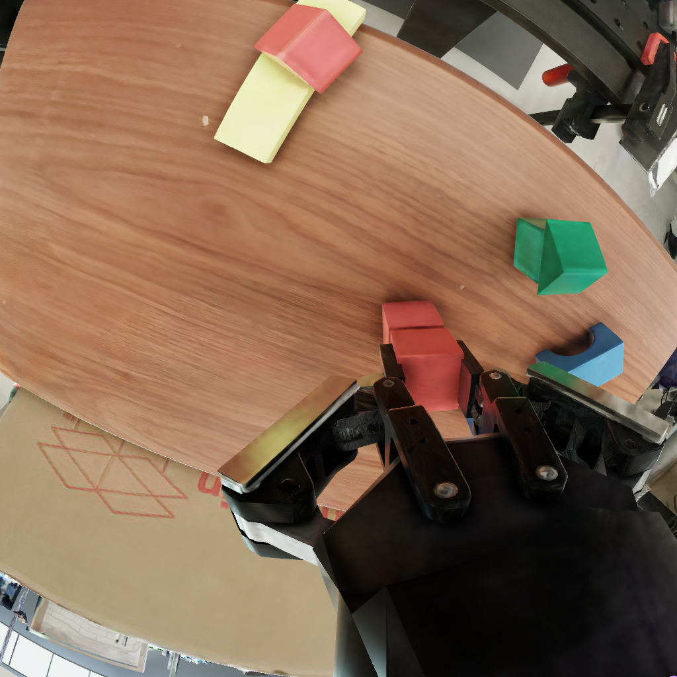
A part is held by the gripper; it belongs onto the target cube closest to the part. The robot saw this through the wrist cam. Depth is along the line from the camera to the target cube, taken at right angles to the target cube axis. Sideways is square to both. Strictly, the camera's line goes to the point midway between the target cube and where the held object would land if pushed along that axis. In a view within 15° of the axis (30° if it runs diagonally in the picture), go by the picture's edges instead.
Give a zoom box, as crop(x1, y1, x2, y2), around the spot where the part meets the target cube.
crop(360, 290, 490, 420)
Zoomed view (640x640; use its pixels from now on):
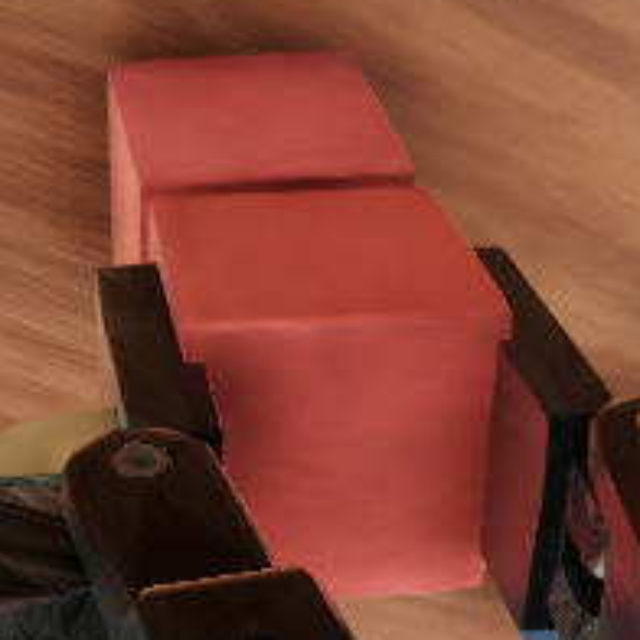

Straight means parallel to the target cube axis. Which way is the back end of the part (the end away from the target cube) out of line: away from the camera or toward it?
Toward it

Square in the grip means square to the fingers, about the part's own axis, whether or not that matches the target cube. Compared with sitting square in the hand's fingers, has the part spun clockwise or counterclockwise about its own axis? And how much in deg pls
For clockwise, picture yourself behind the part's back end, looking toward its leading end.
0°

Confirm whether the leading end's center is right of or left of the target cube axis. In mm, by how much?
Right, 0.3 mm

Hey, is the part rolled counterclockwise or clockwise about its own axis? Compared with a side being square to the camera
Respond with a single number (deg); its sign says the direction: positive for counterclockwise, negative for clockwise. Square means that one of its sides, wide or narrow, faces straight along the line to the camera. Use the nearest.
-23
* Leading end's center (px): [286, 319]
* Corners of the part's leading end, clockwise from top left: [146, 195], [429, 183], [411, 432], [146, 447]
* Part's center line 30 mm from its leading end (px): [344, 461]
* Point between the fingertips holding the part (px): [298, 344]
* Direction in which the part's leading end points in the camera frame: [0.03, -0.38, 0.93]
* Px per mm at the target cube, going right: 9.5
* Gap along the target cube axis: 2.9 mm
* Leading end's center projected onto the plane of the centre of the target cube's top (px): [280, 303]
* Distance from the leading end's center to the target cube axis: 0.6 mm
